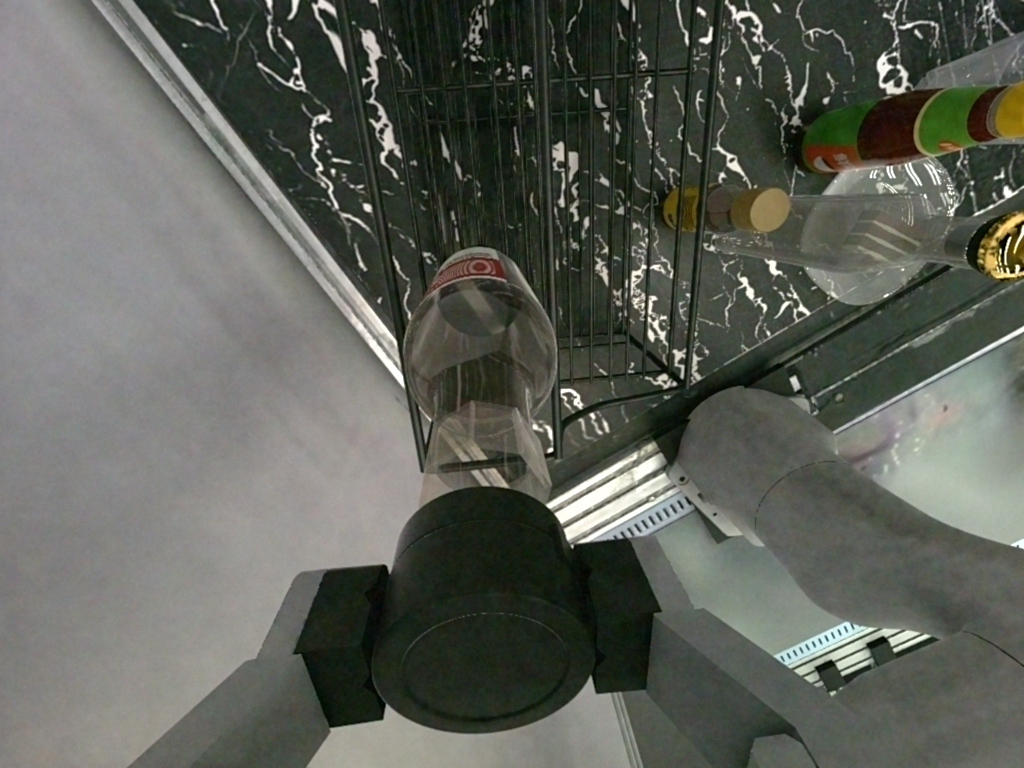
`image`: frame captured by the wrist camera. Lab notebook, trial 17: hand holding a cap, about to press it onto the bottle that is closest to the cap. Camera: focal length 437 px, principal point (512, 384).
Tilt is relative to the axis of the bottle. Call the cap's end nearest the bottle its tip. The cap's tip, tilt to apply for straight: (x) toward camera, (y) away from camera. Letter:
y
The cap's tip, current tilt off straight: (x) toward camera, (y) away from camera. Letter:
x
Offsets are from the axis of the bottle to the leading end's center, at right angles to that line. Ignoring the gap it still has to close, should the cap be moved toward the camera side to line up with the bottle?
Yes
